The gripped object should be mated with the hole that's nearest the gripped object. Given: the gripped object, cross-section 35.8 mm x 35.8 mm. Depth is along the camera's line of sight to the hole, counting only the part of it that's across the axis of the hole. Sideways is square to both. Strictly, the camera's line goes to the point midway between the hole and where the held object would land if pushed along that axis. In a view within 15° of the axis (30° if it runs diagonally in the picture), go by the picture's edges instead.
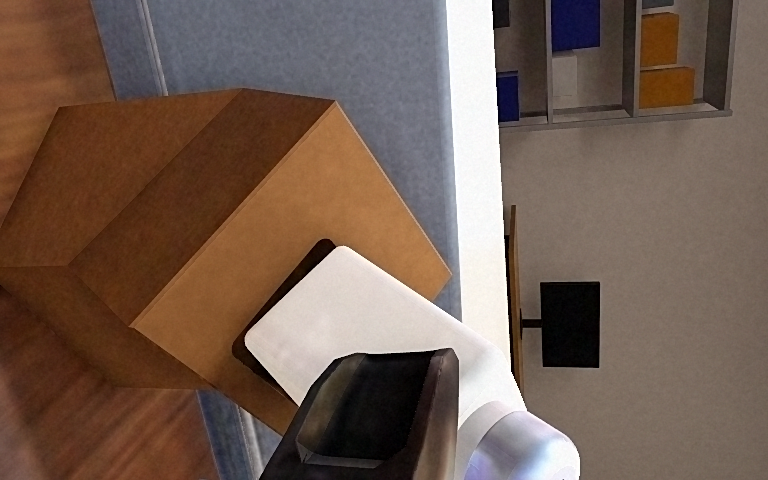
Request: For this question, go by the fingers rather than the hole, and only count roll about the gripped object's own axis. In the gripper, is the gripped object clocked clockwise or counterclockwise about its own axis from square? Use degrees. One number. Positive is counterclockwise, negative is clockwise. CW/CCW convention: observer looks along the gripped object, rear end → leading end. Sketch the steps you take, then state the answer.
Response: Across its leading end, its midline runs from (272,375) to (365,283)
Square in the fingers, that would run from (275,377) to (363,280)
So it's rolled about 4° clockwise
=> -4
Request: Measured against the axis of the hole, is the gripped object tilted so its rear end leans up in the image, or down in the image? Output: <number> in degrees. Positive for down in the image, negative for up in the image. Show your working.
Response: Leading end at (320,327)
50 mm back along its center line: (453,424)
If it were straight, that would be at (459,411)
The difference has a component of 13.5 px down in the image
At about 4.89 px/mm, that's 13.5 / 4.89 = 2.8 mm
Its rear end leans asin(2.8 / 50) = 3° that way, so its leading end points up in the image
=> 3
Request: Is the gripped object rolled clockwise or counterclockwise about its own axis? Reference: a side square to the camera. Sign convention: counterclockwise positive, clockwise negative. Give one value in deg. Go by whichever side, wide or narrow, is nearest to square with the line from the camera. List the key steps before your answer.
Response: Across its leading end, its midline runs from (272,375) to (365,283)
Square to the camera, that would run from (281,382) to (358,275)
So it's rolled about 13° clockwise
=> -13
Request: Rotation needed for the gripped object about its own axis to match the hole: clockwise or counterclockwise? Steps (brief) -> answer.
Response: Across its leading end, its midline runs from (272,375) to (365,283)
Matched to the hole, that would run from (276,379) to (362,279)
So it's rolled about 6° clockwise
=> Counterclockwise
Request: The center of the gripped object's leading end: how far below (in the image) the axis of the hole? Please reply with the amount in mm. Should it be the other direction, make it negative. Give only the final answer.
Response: -0.8
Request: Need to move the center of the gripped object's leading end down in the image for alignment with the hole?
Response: Yes
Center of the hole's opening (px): (317,329)
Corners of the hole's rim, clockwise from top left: (324,232), (391,312), (311,418), (225,350)
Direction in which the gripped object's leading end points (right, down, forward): [-0.63, -0.30, 0.72]
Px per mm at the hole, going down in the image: 3.8
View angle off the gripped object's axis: 43°
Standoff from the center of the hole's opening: 1.0 mm
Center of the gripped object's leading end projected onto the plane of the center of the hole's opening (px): (318,326)
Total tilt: 3°
